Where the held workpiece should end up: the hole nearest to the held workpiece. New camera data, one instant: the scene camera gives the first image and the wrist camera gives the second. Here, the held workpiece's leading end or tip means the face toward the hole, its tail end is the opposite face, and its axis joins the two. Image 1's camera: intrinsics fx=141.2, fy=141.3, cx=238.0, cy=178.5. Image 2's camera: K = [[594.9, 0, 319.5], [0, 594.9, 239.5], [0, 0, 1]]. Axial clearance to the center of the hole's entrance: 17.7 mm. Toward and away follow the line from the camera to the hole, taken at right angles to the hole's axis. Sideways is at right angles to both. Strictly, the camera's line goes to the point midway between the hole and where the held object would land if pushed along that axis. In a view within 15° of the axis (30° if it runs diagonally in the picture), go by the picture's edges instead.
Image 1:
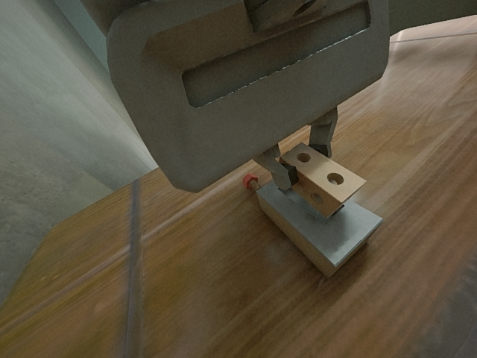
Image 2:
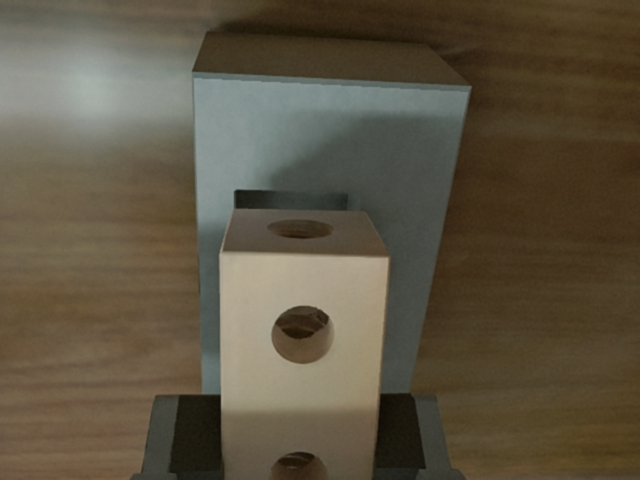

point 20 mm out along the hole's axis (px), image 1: (307, 183)
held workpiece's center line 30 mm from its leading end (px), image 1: (318, 167)

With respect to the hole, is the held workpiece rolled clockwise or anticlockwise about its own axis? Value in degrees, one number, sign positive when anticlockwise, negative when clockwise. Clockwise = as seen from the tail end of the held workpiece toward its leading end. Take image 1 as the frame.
1

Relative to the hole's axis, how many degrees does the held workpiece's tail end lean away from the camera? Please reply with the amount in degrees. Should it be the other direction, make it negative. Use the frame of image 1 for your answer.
-7

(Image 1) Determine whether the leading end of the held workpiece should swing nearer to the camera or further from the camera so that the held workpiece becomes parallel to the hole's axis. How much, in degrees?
nearer, 7°

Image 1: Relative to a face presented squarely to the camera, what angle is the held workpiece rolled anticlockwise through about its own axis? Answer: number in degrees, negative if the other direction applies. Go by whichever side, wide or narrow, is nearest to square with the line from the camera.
-21
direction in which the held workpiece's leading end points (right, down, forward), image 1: [0.15, 0.57, 0.81]
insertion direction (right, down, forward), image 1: [0.29, 0.68, 0.67]
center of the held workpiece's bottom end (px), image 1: (309, 186)
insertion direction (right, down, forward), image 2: [-0.09, -0.50, 0.86]
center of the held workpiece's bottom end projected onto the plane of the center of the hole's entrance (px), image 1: (308, 197)
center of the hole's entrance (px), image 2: (291, 298)
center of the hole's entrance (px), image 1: (306, 196)
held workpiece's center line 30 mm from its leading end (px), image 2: (301, 408)
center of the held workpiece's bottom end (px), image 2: (295, 335)
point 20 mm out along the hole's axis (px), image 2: (295, 348)
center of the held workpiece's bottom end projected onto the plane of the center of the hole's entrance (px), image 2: (292, 291)

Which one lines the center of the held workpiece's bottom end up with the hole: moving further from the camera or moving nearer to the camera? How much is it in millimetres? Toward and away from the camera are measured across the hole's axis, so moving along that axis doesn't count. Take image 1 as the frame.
further, 1.2 mm

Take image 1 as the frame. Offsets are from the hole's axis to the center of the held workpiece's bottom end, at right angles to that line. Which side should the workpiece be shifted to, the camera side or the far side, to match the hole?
The far side, 1.2 mm.

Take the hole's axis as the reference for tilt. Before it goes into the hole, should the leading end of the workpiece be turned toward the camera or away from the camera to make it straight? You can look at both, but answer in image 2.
toward

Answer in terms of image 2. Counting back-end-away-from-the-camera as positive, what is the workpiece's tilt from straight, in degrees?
-13 degrees
